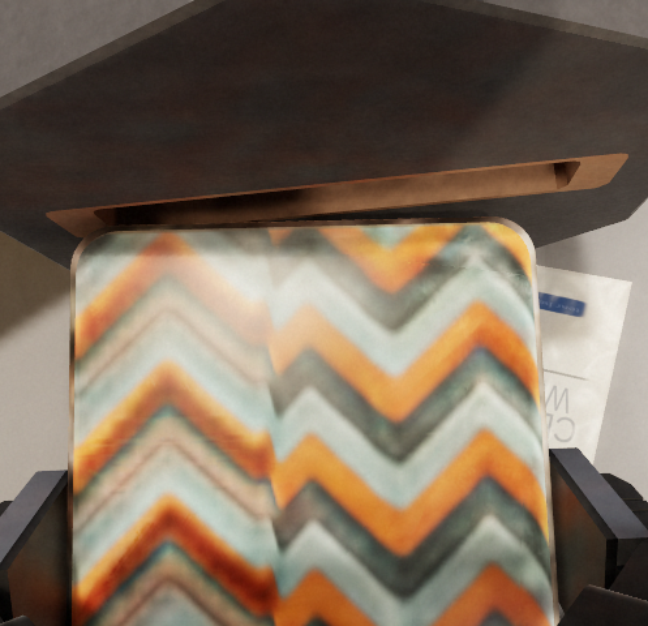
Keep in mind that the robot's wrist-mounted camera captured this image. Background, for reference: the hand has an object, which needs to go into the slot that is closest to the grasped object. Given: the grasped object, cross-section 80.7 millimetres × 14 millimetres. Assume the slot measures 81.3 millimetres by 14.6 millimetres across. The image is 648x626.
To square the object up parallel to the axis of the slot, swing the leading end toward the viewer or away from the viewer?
away

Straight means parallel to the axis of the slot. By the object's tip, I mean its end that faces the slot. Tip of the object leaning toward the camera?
Yes

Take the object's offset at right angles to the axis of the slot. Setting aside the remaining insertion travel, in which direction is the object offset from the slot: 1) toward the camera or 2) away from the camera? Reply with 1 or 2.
2

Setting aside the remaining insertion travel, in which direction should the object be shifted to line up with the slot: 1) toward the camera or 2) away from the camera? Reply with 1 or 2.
1

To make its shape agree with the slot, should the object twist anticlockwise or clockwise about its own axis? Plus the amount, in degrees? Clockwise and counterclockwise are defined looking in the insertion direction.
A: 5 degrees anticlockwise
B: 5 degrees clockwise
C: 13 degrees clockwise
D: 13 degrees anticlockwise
A

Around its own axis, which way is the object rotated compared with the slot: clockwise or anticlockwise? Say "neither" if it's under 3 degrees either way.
clockwise

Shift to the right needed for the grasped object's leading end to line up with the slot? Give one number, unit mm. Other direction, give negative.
6

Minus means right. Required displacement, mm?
-6 mm
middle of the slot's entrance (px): (337, 199)
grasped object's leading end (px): (306, 227)
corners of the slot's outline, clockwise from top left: (89, 210), (583, 159), (565, 188), (119, 234)
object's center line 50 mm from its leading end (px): (313, 510)
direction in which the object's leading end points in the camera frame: [-0.04, -0.99, 0.14]
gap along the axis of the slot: 2 mm
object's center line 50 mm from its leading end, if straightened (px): (329, 510)
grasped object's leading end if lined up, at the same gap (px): (338, 212)
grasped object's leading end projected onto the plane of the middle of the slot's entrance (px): (305, 215)
